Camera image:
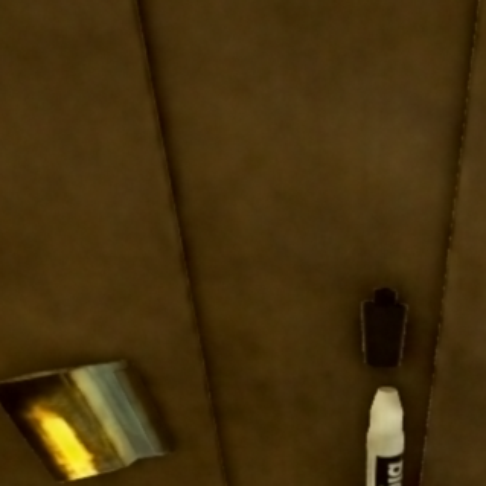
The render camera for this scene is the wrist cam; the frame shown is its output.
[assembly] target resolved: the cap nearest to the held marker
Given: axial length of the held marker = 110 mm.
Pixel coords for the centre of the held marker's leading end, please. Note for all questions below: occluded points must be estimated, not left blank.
(387, 389)
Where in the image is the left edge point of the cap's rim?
(364, 361)
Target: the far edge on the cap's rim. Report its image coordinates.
(382, 359)
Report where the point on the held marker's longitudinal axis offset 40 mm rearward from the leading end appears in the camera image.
(384, 469)
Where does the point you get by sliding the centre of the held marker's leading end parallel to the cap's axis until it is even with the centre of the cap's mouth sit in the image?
(388, 363)
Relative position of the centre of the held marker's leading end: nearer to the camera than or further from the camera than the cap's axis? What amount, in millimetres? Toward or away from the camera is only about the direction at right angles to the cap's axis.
Can't tell exactly from this view: somewhere between 7 mm nearer and 6 mm further. A closer look or another angle would help.
